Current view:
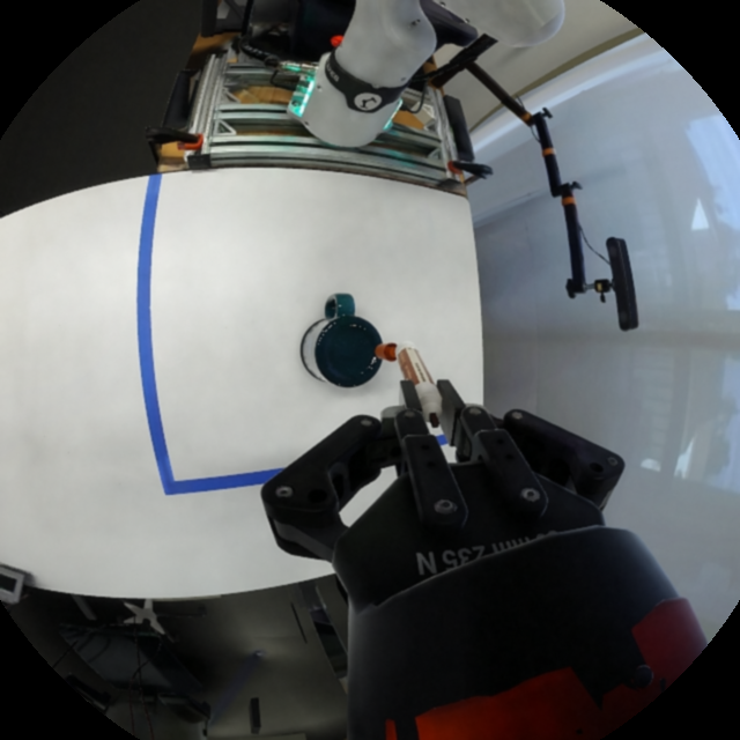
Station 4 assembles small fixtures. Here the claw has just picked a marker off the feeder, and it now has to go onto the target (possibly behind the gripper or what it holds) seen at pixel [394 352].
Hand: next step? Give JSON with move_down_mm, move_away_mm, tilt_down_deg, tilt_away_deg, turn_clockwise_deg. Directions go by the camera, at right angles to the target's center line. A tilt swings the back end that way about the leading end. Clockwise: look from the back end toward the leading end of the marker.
{"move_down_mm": 1.7, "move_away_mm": 7.9, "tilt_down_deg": -18, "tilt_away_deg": 21, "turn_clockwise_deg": 0}
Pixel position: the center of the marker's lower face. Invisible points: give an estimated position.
(406, 351)
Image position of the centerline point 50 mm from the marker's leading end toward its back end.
(415, 374)
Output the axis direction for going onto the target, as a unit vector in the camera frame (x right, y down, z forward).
[-0.40, -0.08, 0.91]
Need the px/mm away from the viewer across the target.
0.9
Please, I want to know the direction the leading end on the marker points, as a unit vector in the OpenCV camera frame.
[-0.02, -0.37, 0.93]
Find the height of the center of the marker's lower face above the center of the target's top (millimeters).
34 mm
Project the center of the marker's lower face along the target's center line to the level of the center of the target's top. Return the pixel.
(387, 350)
